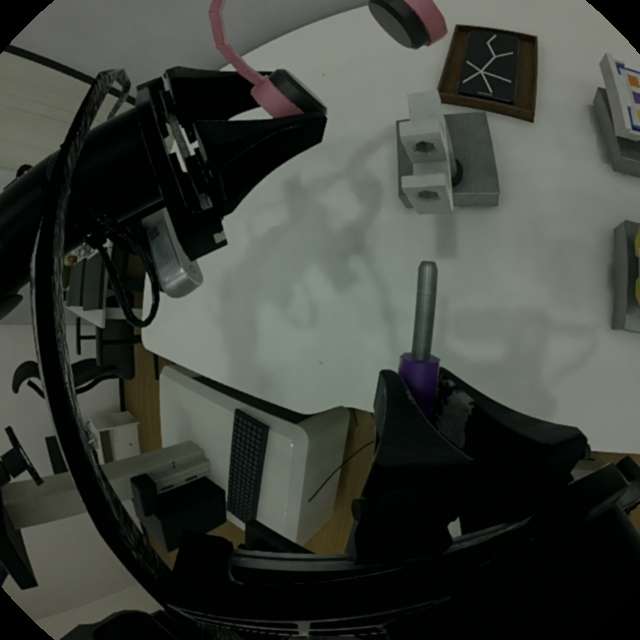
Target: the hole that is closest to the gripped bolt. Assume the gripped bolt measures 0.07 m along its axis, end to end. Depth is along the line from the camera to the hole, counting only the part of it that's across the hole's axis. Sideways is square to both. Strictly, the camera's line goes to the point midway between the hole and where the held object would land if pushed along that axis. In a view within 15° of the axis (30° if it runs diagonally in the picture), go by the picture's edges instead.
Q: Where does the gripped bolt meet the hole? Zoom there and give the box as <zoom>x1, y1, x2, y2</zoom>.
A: <zoom>310, 130, 530, 350</zoom>
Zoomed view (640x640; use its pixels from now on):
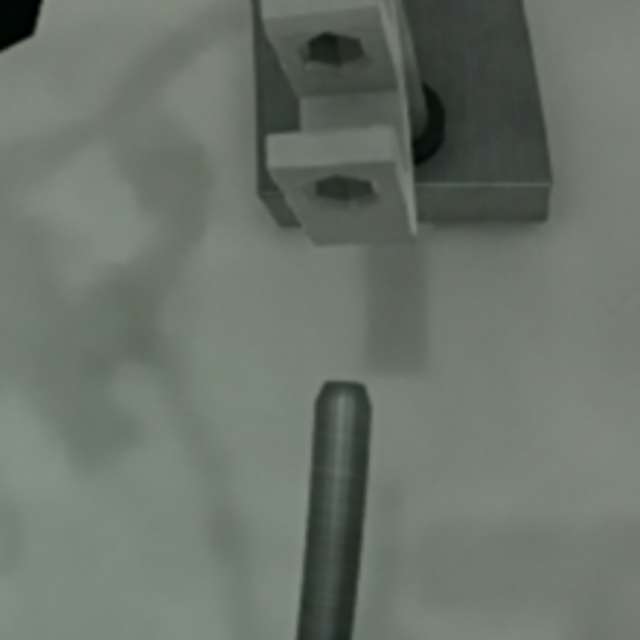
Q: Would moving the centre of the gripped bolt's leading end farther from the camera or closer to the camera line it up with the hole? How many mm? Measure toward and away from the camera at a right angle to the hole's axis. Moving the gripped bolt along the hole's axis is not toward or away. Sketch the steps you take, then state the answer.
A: Leading end at [344, 382], hole at [342, 193]
Gap along the axis ≈ 29.9 mm
Pushed straight in, it lands at [341, 177]
Its miss has a component of 15.7 px closer to the camera
Scale that way ≈ 2.86 px/mm
Offset = 15.7 / 2.86 = 5.5 mm
=> 5.5 mm farther
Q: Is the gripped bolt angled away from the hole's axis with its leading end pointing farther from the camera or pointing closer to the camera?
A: closer
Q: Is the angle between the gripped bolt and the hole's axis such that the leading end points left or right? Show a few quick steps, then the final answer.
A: Leading end at [344, 382]
30 mm back along its center line: [327, 604]
If it were straight, that would be at [333, 608]
The difference has a component of 5.8 px left
At about 7.33 px/mm, that's 5.8 / 7.33 = 0.8 mm
Its back end leans asin(0.8 / 30) = 2° that way, so its leading end points right
=> right
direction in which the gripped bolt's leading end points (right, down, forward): [0.04, -0.99, -0.16]
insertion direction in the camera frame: [0.06, -1.00, -0.02]
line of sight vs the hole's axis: 66°
